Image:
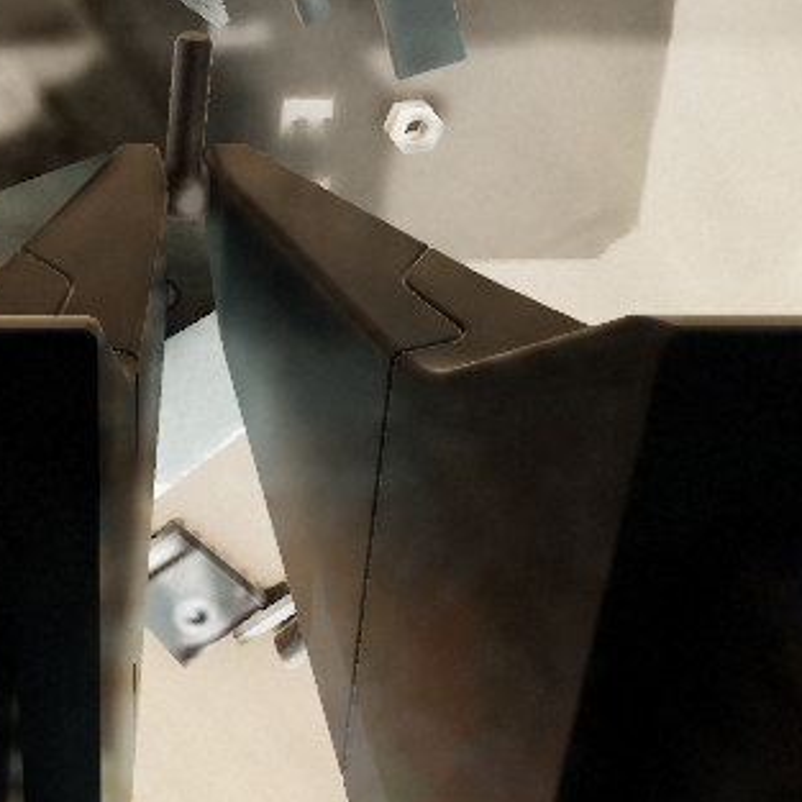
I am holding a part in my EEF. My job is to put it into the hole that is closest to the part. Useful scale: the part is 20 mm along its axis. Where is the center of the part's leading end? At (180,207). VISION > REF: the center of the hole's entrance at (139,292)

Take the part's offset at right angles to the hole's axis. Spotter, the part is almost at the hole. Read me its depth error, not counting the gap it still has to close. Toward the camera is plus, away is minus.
-3.8 mm
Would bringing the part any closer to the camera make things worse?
No
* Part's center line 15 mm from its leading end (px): (190,82)
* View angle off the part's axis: 62°
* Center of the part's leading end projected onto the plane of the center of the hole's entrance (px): (174,278)
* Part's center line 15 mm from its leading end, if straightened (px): (190,80)
